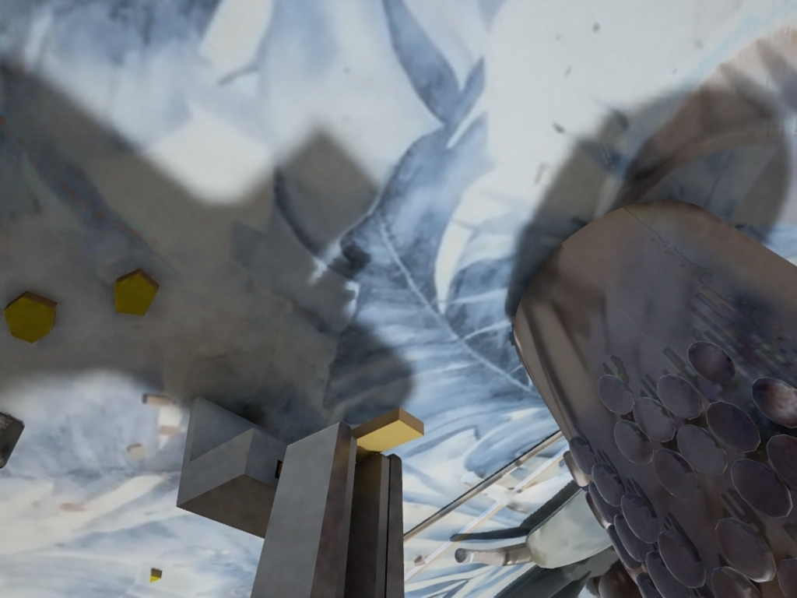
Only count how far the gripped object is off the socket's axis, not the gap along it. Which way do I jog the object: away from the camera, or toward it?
away
